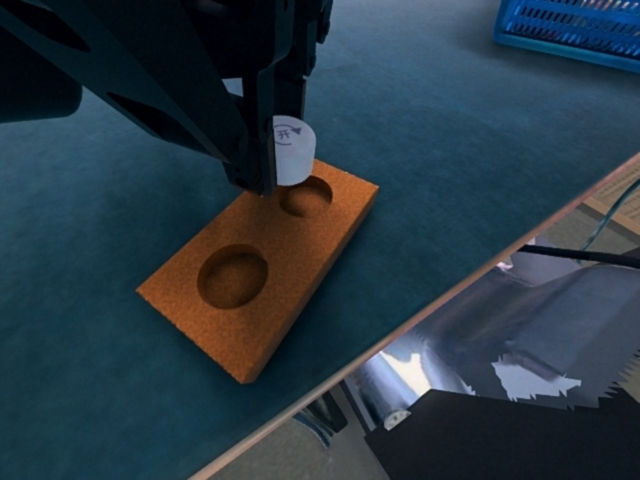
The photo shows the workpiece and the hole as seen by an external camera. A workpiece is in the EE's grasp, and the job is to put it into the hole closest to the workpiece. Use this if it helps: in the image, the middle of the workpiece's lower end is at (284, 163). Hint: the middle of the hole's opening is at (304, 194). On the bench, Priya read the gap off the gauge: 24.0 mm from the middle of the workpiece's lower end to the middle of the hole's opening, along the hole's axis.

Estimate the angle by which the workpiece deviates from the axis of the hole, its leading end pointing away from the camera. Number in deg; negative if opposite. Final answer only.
4
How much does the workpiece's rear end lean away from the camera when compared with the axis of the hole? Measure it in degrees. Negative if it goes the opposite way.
-4
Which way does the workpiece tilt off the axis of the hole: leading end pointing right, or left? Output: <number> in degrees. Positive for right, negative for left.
-7
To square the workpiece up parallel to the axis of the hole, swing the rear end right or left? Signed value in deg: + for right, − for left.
-7
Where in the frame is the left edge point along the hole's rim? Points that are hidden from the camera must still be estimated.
(276, 198)
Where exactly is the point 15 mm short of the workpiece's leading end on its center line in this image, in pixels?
(284, 140)
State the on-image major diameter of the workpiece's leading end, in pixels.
58 px
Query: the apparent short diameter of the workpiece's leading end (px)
41 px
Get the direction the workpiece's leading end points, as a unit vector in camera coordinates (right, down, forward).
[-0.14, 0.46, 0.88]
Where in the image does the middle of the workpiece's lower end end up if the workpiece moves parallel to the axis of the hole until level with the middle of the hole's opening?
(289, 193)
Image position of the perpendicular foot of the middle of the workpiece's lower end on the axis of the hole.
(302, 164)
